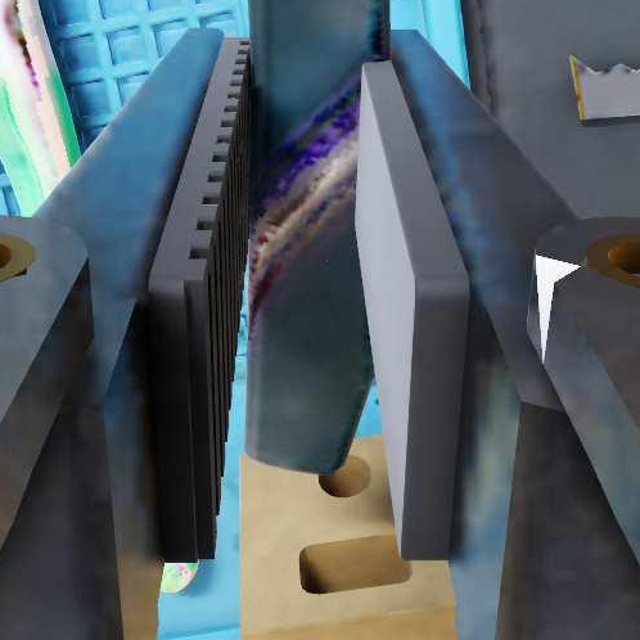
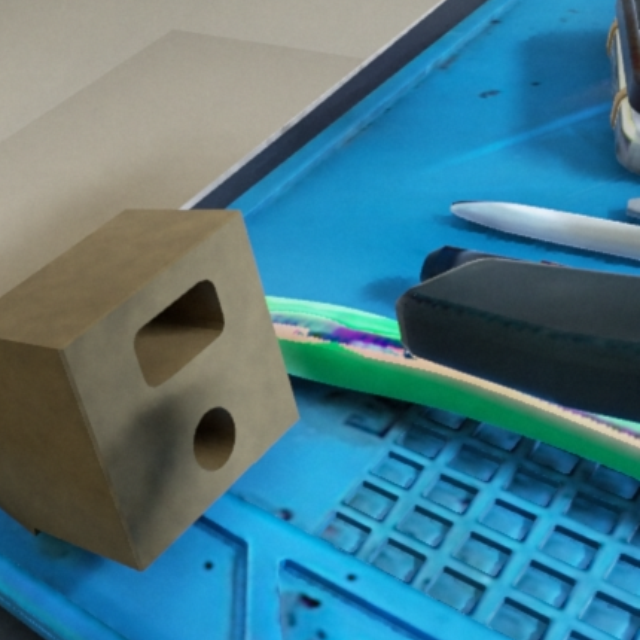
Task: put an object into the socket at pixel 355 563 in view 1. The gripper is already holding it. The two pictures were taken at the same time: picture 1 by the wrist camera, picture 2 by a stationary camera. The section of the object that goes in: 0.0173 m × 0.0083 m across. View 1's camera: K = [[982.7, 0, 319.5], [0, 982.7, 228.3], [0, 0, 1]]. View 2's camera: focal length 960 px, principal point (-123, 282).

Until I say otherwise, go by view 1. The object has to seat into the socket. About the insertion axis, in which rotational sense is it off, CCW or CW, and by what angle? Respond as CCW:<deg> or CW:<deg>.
CW:5.4
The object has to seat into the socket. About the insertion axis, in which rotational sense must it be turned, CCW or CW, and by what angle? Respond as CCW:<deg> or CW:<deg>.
CCW:5.4
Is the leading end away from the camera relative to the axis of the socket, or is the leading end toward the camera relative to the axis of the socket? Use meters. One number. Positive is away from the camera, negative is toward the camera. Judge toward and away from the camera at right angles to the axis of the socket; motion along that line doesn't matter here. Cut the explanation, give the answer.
-0.0049
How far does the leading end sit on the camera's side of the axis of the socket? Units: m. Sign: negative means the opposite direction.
0.0049
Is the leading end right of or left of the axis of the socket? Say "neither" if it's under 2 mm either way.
Left
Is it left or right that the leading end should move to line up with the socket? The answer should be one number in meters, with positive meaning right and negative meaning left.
0.0046
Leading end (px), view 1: (305, 459)
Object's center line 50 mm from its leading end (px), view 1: (305, 164)
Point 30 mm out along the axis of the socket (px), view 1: (334, 443)
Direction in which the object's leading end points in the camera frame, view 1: [-0.01, 0.82, 0.58]
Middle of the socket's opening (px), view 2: (180, 332)
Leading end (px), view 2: (419, 308)
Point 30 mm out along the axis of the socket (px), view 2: (382, 361)
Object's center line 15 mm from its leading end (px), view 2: (556, 332)
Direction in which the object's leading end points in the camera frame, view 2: [-0.44, -0.14, 0.89]
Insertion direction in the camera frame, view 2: [-0.54, -0.07, 0.84]
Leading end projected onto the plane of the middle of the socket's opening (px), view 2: (188, 287)
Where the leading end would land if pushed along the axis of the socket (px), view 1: (332, 593)
